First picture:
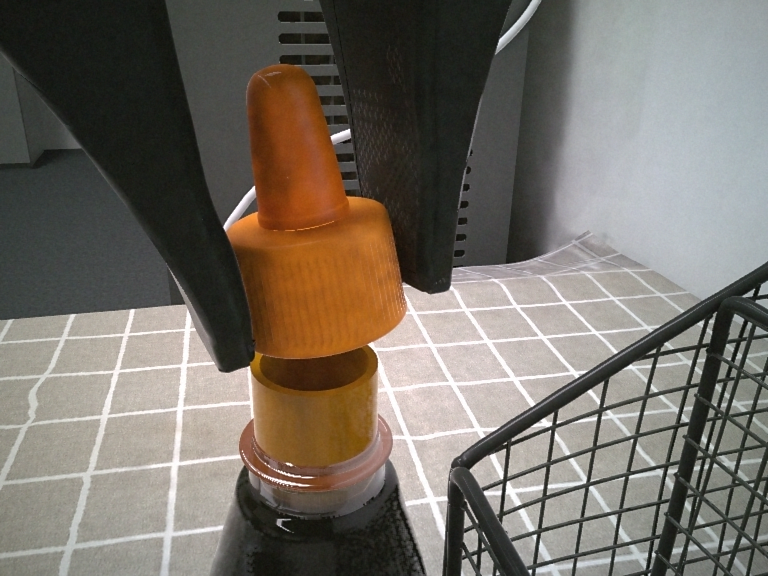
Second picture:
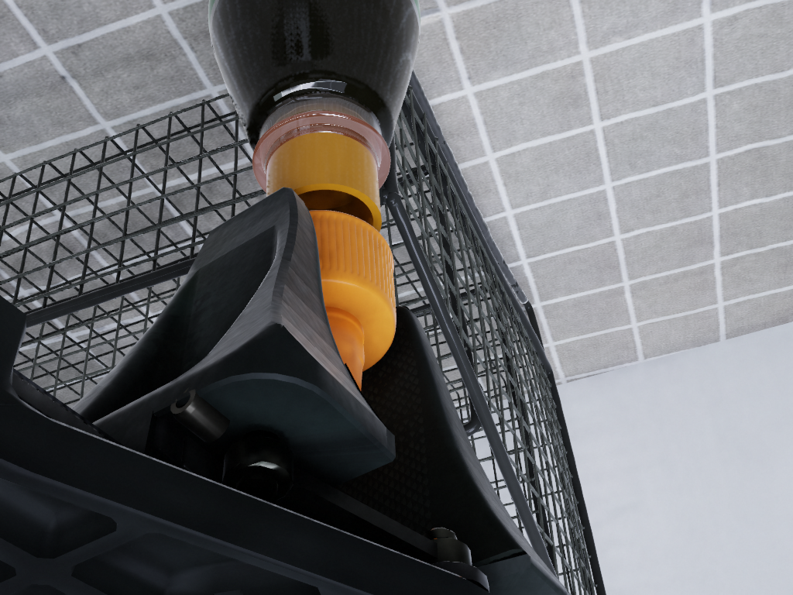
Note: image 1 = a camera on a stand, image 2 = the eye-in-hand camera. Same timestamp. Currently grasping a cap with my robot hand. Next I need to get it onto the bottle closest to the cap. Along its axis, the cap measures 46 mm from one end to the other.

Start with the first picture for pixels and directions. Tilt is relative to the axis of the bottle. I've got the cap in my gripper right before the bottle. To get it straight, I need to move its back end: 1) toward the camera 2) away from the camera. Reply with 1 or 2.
1
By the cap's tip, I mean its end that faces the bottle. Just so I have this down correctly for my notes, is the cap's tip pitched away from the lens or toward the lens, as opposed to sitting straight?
Toward
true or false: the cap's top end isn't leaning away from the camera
false
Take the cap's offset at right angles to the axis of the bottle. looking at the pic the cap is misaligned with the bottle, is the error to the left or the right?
to the right
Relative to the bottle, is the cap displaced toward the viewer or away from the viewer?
Toward the viewer
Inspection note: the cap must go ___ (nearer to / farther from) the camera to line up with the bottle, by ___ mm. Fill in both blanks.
Farther from, 2.1 mm
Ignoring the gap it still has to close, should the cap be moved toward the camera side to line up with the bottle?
No
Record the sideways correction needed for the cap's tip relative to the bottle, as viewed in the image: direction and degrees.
Left, 9°
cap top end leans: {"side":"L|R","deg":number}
{"side":"L","deg":9}
